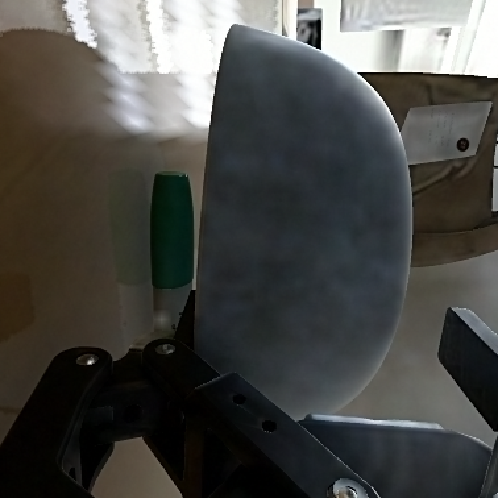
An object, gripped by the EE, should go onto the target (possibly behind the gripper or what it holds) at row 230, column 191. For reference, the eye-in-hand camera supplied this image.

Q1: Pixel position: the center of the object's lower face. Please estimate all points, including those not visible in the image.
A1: (222, 233)
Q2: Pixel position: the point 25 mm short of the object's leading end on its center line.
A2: (276, 237)
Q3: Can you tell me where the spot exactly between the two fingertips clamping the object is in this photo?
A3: (320, 309)
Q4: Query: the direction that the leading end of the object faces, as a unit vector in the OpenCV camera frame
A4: [-1.00, -0.08, 0.02]
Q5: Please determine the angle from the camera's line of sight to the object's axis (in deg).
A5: 85.9
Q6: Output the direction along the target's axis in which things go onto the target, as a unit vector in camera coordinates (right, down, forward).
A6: [-0.98, -0.07, 0.18]
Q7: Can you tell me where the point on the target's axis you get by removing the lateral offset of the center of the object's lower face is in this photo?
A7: (222, 233)
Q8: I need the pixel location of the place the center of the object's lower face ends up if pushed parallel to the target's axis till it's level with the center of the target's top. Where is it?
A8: (191, 230)
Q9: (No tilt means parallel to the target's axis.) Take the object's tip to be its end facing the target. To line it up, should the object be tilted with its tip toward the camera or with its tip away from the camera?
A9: Tilt it 8.9° with its tip away from the camera.
